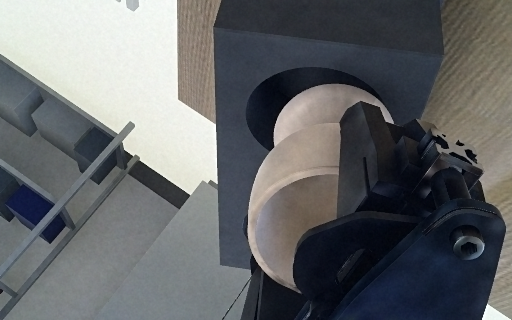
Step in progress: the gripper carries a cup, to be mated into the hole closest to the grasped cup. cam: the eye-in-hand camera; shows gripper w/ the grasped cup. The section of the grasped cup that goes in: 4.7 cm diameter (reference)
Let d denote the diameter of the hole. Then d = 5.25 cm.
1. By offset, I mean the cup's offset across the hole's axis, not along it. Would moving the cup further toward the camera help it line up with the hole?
No

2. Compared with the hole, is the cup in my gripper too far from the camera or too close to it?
It's too close to the camera.

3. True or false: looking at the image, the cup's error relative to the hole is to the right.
True

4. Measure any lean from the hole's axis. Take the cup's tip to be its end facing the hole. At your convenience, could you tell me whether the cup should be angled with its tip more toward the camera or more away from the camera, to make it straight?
Toward
